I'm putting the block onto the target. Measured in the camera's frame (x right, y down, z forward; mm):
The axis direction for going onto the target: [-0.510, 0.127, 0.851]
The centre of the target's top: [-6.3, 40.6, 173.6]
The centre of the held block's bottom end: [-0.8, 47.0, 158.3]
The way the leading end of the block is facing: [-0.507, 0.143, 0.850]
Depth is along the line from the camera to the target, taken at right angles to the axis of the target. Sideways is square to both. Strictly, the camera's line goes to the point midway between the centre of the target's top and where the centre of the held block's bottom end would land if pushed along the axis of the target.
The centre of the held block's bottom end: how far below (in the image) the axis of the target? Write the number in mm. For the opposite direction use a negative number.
8.8

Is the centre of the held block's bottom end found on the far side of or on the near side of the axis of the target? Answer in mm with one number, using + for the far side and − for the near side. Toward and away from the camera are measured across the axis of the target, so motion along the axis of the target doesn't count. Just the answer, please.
-0.5

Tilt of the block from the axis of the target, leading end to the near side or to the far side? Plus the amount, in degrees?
0°

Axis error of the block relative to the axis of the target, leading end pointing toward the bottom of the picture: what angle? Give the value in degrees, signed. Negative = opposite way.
1
